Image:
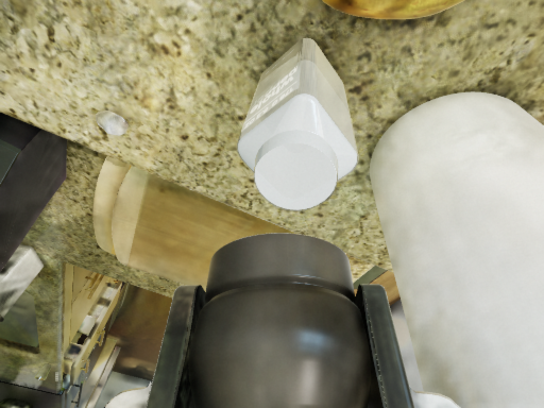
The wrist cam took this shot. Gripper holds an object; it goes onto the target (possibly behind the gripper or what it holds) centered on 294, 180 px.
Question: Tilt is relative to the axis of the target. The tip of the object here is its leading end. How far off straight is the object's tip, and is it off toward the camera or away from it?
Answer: 12°, toward the camera
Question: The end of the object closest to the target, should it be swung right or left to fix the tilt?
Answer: It should be swung right.
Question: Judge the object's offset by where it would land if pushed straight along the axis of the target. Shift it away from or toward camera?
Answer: Away
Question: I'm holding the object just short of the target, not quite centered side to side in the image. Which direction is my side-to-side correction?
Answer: Rightward.
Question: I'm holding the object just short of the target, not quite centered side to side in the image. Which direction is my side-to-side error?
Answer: Leftward.
